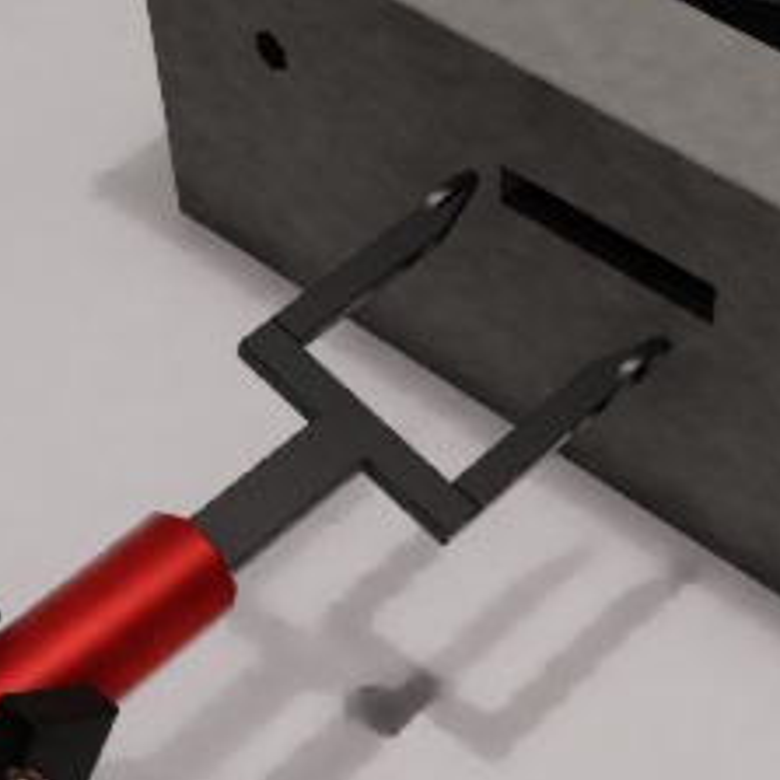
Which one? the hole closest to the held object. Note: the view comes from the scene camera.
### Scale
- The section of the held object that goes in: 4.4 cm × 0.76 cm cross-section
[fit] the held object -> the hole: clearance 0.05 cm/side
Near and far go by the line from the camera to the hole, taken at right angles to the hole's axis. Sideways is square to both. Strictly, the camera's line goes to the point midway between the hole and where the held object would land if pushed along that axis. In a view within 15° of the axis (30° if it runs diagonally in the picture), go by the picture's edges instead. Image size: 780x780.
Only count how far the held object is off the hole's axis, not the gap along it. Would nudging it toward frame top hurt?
Yes

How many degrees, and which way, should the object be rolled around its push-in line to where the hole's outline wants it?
16° counterclockwise.

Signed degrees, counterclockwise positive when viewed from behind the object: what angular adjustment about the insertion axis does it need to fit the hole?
+16

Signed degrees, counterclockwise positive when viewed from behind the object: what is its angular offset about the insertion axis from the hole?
-16
